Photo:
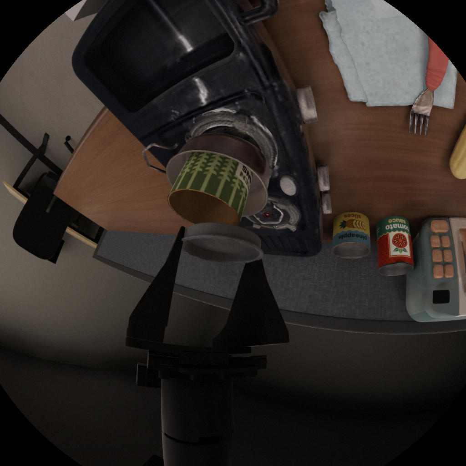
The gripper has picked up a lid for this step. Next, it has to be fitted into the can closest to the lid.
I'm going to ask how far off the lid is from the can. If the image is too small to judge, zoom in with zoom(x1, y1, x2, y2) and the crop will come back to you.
zoom(140, 120, 350, 330)
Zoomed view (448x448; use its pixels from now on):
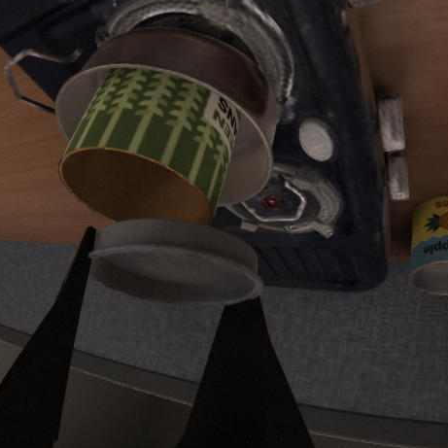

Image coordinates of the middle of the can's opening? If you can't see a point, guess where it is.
[134, 197]

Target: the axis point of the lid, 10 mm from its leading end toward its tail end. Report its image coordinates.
[171, 280]

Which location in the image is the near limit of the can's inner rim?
[142, 157]

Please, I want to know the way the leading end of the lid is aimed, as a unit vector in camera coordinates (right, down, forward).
[0.11, -0.92, 0.38]

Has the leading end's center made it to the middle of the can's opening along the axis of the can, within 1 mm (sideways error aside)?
no

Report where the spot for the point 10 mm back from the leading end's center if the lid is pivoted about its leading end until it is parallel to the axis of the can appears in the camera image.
[167, 279]

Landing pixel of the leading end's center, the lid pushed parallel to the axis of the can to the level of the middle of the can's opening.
[188, 212]

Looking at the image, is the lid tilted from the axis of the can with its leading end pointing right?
no
